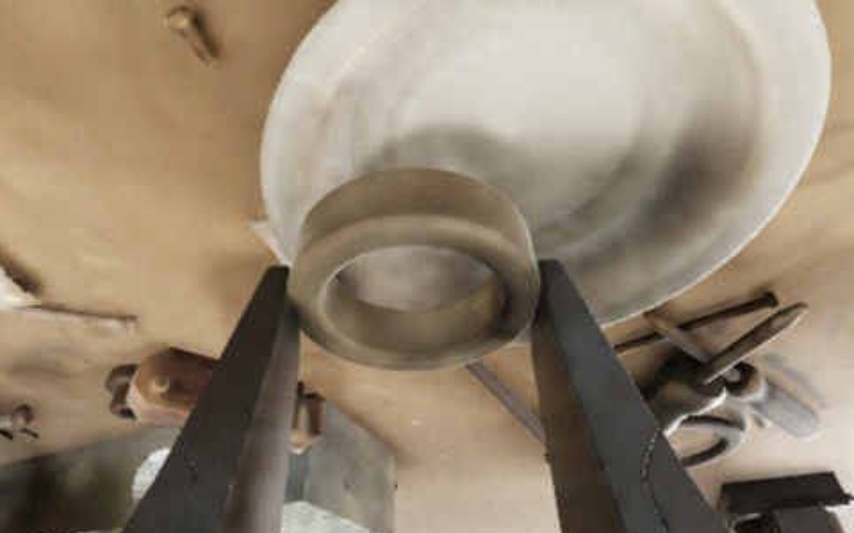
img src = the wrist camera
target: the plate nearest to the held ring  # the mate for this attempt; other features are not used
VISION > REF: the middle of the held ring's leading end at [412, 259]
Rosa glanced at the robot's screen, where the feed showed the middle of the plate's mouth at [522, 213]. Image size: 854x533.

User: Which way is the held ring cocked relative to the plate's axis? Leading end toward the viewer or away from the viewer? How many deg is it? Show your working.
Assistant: If it were straight, the held ring would be seen about 48° from end-on
It's seen about 48° from end-on
Its rear end leans 48 - 48 = 0°
Answer: 0 deg

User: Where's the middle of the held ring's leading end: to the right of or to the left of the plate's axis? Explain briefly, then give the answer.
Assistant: Leading end at [412, 259], plate at [522, 213]
Gap along the axis ≈ 3.9 mm
Pushed straight in, it lands at [411, 245]
Its miss has a component of 114.2 px to the left
Scale that way ≈ 4.79 px/mm
Offset = 114.2 / 4.79 = 23.8 mm
Answer: Left

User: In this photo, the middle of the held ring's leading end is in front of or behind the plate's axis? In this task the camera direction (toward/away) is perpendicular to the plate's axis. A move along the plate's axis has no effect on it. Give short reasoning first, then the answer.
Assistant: Leading end at [412, 259], plate at [522, 213]
Gap along the axis ≈ 3.9 mm
Pushed straight in, it lands at [411, 245]
Its miss has a component of 16.6 px away from the viewer
Scale that way ≈ 3.33 px/mm
Offset = 16.6 / 3.33 = 5.0 mm
Answer: Behind

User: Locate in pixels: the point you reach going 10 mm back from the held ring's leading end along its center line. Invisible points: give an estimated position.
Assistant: [413, 296]

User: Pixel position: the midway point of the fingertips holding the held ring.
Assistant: [406, 272]

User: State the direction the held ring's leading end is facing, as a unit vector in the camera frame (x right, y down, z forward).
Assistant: [0.00, -0.77, 0.63]
